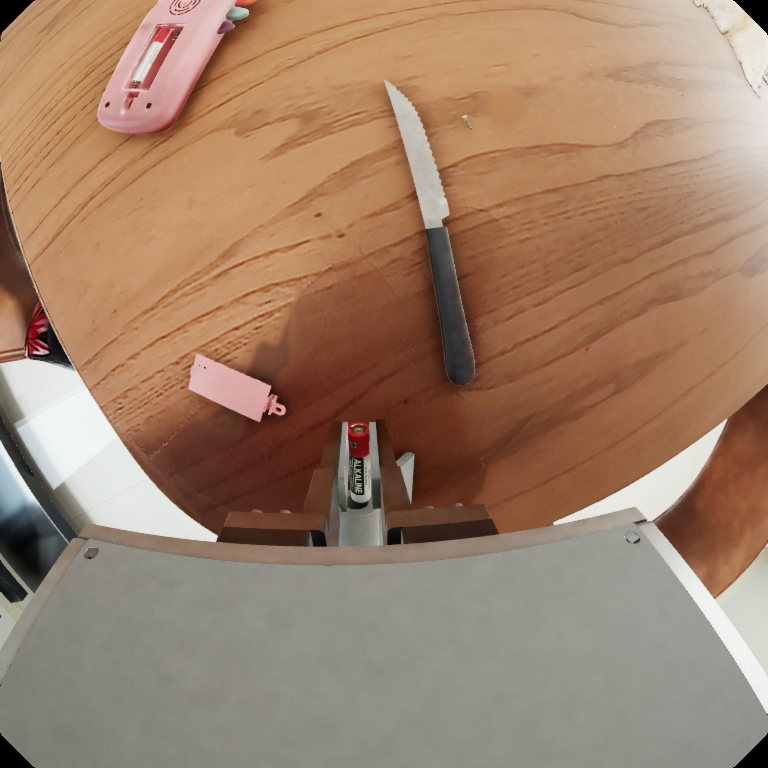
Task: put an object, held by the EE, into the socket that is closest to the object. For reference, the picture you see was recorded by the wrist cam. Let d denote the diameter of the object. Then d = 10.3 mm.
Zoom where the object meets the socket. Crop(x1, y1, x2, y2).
crop(310, 400, 430, 520)
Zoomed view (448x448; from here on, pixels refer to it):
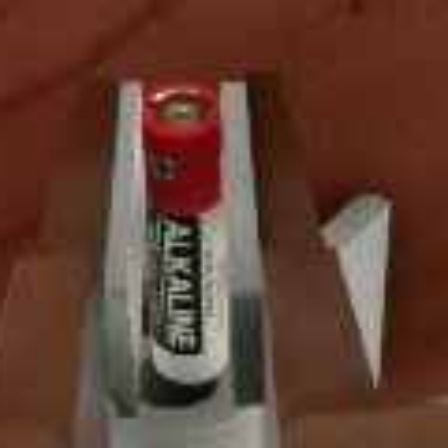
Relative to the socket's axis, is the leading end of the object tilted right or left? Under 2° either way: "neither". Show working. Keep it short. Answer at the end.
Leading end at (190, 357)
30 mm back along its center line: (184, 194)
If it were straight, that would be at (188, 165)
The difference has a component of 4.8 px left
At about 8.0 px/mm, that's 4.8 / 8.0 = 0.6 mm
Its back end leans asin(0.6 / 30) = 1° that way, so its leading end points right
=> neither
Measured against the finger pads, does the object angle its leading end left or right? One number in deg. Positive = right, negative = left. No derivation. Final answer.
-1
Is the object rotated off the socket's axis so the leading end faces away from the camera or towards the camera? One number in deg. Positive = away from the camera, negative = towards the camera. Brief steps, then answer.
If it were straight, the object would be seen about 55° from end-on
It's seen about 42° from end-on
Its back end leans 55 - 42 = 13° towards the camera, so its leading end points away from the camera
=> 13
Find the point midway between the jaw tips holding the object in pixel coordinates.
(183, 133)
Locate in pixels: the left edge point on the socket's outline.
(125, 380)
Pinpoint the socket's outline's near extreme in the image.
(172, 408)
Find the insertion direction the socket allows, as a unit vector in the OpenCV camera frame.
[-0.02, 0.95, 0.30]
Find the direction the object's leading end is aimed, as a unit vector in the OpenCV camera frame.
[-0.02, 0.87, 0.50]
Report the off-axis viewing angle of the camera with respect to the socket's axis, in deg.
54
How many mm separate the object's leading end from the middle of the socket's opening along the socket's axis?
4.0 mm
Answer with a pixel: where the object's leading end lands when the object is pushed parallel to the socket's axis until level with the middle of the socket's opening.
(190, 380)
